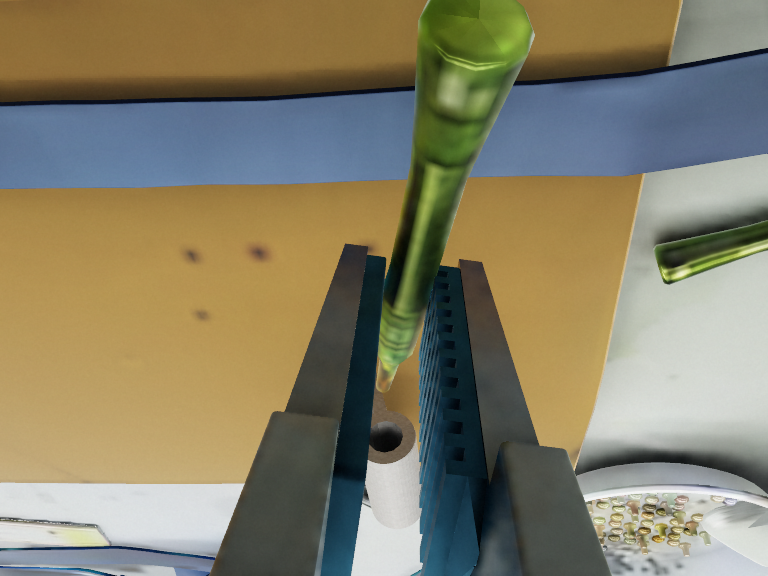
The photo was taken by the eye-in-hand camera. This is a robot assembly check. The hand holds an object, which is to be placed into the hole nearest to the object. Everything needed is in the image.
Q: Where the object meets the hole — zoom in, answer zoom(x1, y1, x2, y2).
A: zoom(200, 240, 490, 530)
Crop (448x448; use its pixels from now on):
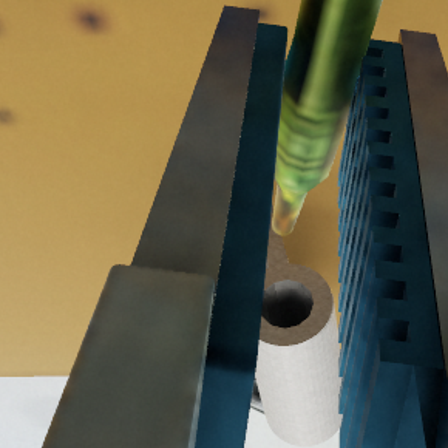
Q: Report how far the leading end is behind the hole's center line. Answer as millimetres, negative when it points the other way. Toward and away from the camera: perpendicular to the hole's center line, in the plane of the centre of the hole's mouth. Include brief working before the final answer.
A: Leading end at (282,224), hole at (286,303)
Gap along the axis ≈ 29.5 mm
Pushed straight in, it lands at (301,329)
Its miss has a component of 28.0 px toward the viewer
Scale that way ≈ 5.44 px/mm
Offset = 28.0 / 5.44 = 5.1 mm
Answer: -5.1
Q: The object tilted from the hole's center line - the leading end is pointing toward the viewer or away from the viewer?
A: Away
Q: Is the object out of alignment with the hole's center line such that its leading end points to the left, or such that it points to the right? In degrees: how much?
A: 8° left
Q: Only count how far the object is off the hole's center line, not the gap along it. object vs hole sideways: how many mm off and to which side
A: 1.7 mm, right
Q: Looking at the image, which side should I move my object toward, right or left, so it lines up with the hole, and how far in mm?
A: Left, 1.7 mm
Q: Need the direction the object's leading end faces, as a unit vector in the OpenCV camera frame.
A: [-0.08, 0.45, 0.89]
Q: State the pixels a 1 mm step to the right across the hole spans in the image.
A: 6.1
